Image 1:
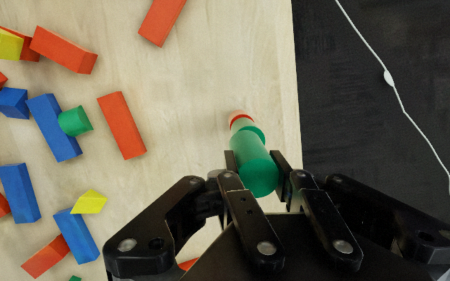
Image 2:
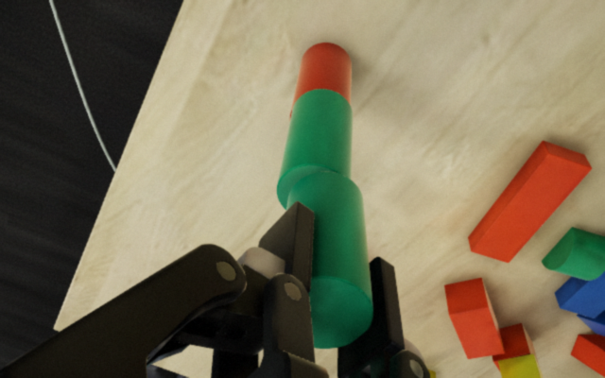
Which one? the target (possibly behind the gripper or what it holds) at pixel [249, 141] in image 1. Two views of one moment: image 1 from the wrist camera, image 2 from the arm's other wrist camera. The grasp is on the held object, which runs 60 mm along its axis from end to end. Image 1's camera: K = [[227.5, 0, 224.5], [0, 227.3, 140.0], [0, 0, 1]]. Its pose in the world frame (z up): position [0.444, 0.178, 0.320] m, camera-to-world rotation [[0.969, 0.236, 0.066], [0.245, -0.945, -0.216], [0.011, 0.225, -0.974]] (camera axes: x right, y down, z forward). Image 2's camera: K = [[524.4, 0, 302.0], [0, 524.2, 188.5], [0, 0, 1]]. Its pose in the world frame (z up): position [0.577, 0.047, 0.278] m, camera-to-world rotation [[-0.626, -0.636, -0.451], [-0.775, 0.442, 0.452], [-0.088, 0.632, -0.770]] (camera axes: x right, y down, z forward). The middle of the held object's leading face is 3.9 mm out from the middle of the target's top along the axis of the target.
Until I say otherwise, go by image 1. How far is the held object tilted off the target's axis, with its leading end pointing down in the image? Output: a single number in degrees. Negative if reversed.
-7

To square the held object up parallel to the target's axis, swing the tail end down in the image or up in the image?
up

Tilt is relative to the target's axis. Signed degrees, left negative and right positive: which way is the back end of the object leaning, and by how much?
+3°

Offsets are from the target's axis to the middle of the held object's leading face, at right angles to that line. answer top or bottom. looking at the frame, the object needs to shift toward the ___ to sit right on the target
top

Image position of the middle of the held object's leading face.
x=244, y=145

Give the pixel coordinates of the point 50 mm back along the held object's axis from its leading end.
x=255, y=172

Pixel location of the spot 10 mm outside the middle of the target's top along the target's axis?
x=250, y=144

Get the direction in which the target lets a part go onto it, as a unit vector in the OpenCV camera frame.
[-0.01, -0.23, 0.97]

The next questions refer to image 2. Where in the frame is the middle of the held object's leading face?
x=325, y=203

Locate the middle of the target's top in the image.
x=313, y=194

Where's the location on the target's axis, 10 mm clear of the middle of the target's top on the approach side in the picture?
x=311, y=211

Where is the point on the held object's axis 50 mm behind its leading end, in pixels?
x=323, y=292

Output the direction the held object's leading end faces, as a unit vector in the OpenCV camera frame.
[0.05, -0.53, 0.85]

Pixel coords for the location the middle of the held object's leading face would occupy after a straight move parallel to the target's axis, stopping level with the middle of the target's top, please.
x=326, y=197

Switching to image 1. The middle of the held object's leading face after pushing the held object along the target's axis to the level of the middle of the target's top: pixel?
x=244, y=144

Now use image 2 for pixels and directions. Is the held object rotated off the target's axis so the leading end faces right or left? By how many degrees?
left, 2 degrees

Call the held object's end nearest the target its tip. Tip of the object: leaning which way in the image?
Left
